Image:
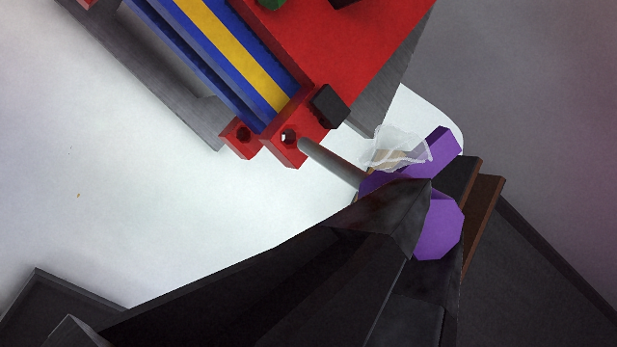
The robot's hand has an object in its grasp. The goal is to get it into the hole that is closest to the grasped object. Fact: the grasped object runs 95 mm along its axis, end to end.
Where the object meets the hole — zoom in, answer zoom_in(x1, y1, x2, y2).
zoom_in(220, 80, 340, 200)
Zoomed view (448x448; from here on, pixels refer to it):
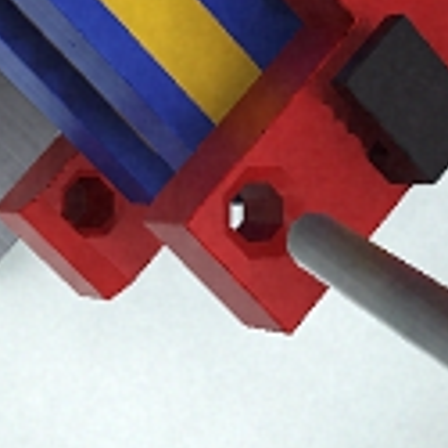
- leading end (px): (297, 229)
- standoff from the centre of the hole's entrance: 18.4 mm
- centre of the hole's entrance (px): (265, 212)
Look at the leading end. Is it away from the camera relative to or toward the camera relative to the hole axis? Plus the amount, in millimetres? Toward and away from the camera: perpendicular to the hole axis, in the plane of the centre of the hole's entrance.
toward, 5.1 mm
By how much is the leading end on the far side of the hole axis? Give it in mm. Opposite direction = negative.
-5.1
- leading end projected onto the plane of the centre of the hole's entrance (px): (227, 224)
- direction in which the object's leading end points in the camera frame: [-0.36, -0.29, 0.89]
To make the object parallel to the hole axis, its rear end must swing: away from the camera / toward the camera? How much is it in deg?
away, 6.7°
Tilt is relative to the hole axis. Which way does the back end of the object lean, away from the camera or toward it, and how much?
Toward the camera, 6.7 degrees.
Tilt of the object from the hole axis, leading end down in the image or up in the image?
up
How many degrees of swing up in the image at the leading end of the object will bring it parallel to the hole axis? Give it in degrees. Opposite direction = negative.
-11.5
